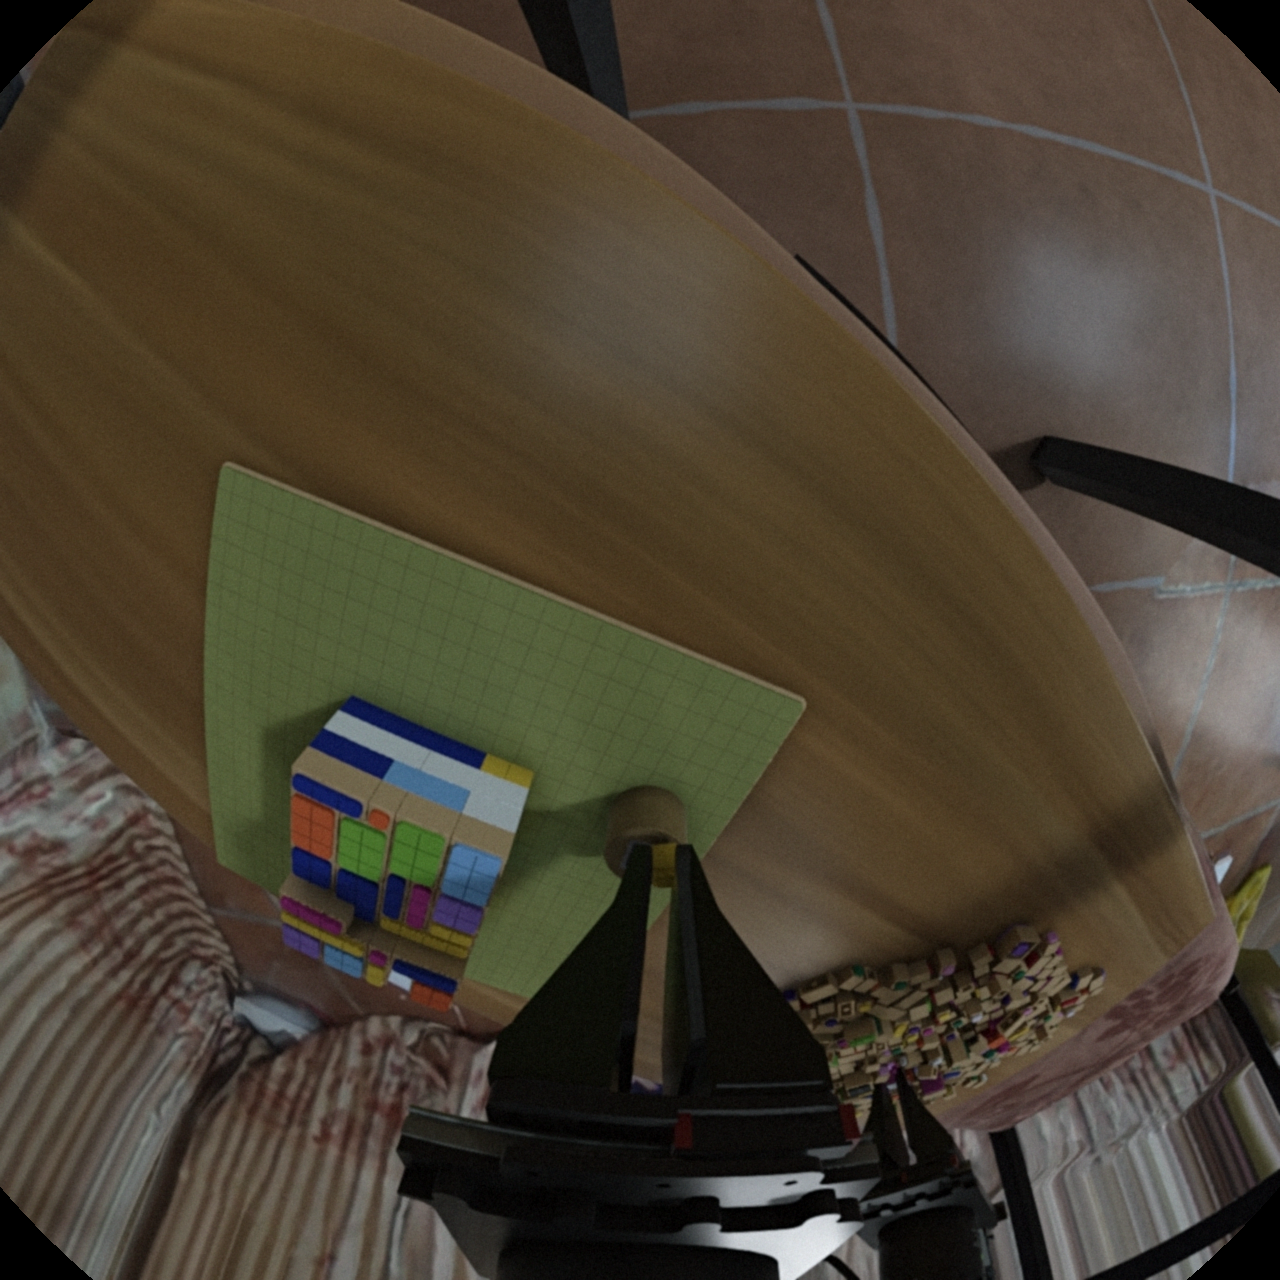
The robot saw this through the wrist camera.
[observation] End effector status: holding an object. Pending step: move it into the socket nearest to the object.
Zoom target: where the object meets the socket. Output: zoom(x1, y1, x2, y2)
zoom(590, 790, 730, 930)
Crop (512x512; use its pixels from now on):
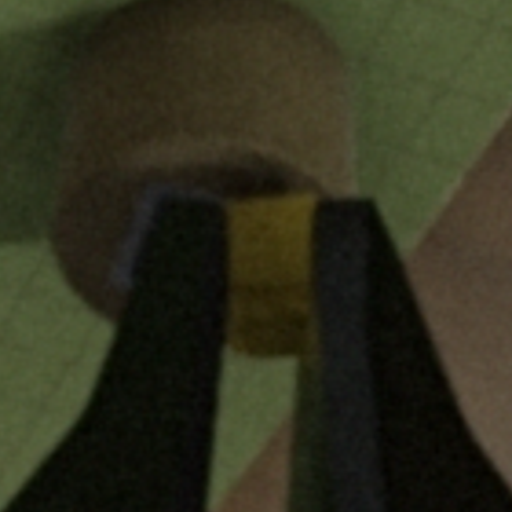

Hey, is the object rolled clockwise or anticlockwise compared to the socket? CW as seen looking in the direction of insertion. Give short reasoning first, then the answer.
Across its leading end, its midline runs from [227, 237] to [324, 226]
Matched to the socket, that would run from [228, 221] to [322, 242]
So it's rolled about 26° anticlockwise
Answer: anticlockwise

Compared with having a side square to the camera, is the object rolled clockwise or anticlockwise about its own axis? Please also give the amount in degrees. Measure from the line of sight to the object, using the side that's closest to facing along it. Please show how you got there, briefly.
Across its leading end, its midline runs from [227, 237] to [324, 226]
Square to the camera, that would run from [226, 231] to [325, 232]
So it's rolled about 10° anticlockwise
Answer: anticlockwise, 10 deg

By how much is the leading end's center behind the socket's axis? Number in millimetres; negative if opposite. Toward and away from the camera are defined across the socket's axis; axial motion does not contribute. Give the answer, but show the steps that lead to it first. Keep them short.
Leading end at [276, 232], socket at [203, 250]
Gap along the axis ≈ 2.2 mm
Pushed straight in, it lands at [276, 213]
Its miss has a component of 38.9 px toward the viewer
Scale that way ≈ 8.53 px/mm
Offset = 38.9 / 8.53 = 4.6 mm
Answer: -4.6

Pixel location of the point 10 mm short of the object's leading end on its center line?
[274, 323]

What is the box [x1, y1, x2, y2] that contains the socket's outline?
[126, 194, 282, 303]

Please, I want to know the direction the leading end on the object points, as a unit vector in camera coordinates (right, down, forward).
[0.05, -0.41, 0.91]

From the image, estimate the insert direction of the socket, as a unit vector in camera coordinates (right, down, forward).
[0.04, -0.41, 0.91]

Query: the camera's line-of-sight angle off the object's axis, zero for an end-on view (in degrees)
45 deg

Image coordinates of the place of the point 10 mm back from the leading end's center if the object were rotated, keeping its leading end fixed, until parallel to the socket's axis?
[275, 323]

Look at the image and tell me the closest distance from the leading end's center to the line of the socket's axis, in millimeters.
7.4 mm
